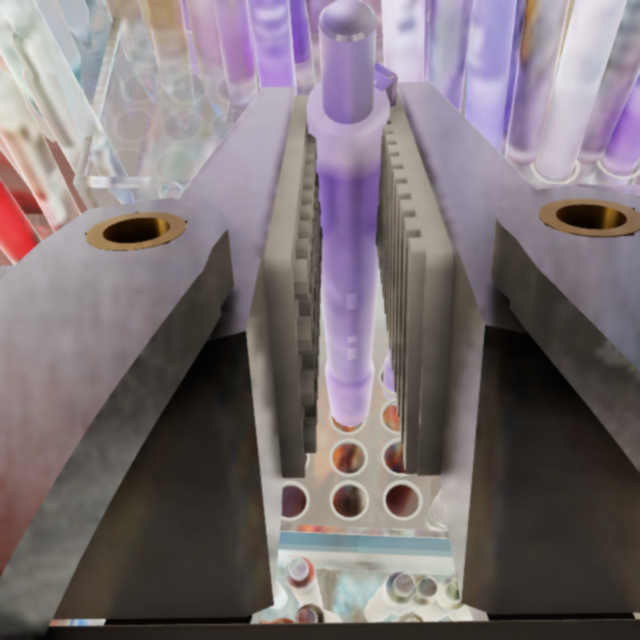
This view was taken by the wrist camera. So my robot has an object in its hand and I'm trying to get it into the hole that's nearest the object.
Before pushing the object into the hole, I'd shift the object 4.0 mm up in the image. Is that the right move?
Yes. It's already straight, so go ahead.

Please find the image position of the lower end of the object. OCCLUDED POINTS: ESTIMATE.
(350, 424)

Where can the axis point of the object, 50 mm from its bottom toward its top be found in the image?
(349, 360)

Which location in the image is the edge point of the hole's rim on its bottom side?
(348, 473)

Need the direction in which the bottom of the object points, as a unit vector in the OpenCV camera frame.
[0.04, 0.42, 0.91]

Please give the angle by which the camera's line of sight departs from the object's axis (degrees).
16°

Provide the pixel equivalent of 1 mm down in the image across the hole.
2.8

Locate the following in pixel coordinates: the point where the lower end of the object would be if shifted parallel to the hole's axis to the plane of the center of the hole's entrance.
(350, 468)

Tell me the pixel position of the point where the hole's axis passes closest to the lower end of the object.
(348, 411)

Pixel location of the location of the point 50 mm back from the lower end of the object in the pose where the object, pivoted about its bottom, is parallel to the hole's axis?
(349, 360)
